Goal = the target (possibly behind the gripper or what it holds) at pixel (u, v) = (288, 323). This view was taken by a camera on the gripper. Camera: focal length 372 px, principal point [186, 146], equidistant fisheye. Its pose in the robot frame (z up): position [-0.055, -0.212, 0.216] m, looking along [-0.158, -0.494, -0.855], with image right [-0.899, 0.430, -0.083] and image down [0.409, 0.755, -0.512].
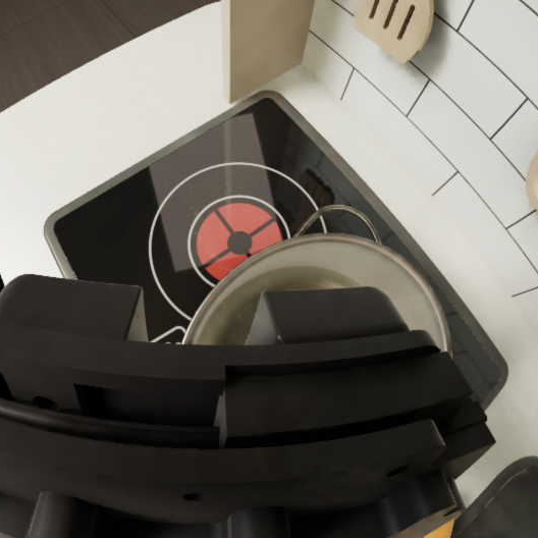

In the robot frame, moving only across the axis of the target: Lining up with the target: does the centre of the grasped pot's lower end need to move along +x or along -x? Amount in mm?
-x, 11 mm
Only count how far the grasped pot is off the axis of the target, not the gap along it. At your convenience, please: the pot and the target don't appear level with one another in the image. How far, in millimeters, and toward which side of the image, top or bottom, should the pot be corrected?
Toward the top, 25 mm
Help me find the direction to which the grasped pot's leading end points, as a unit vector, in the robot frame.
[0.05, -0.08, -1.00]
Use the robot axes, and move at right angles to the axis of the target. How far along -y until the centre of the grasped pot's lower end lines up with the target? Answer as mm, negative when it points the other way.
23
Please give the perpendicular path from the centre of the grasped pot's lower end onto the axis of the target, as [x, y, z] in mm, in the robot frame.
[-10.6, -22.7, 0.0]
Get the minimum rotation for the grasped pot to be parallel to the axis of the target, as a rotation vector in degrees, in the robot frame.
[5, 3, 0]
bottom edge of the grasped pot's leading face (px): [295, 451]
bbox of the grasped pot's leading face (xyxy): [202, 280, 375, 451]
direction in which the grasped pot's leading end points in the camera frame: [0.00, 0.47, 0.88]
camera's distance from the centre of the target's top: 21.7 cm
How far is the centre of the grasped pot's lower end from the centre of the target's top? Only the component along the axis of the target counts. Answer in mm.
Unclear from nearly end-on: probably 0 to 14 mm. A side view would help.
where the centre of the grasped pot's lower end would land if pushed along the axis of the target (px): [290, 366]
